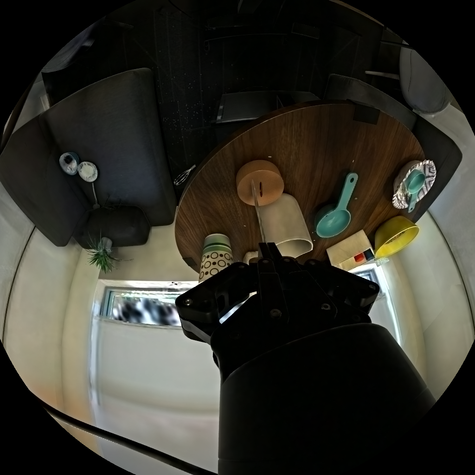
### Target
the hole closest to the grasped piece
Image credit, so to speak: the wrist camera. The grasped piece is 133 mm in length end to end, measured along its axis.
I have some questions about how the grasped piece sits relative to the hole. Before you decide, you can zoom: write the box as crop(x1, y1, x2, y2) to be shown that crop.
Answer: crop(180, 130, 300, 250)
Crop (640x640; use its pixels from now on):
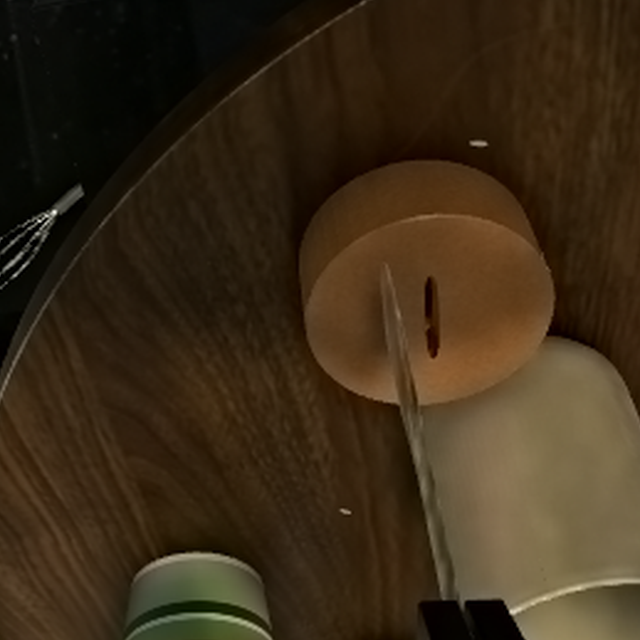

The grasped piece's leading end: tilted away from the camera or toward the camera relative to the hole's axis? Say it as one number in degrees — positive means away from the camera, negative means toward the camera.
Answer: 10

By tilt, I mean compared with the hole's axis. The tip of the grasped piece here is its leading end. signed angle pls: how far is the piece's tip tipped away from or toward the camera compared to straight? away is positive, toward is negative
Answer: +10°
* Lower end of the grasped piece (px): (389, 311)

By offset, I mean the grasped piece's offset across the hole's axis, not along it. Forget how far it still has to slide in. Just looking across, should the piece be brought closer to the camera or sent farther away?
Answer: farther away

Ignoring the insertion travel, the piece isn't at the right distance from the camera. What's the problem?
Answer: It's too close to the camera.
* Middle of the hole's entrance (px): (432, 318)
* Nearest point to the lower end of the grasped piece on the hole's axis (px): (437, 337)
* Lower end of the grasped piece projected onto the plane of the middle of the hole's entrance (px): (385, 293)
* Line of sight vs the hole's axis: 42 deg
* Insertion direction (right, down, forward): [-0.07, -0.83, 0.56]
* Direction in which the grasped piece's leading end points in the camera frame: [-0.05, -0.72, 0.69]
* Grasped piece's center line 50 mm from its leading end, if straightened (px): (417, 450)
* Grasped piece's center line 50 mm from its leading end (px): (414, 424)
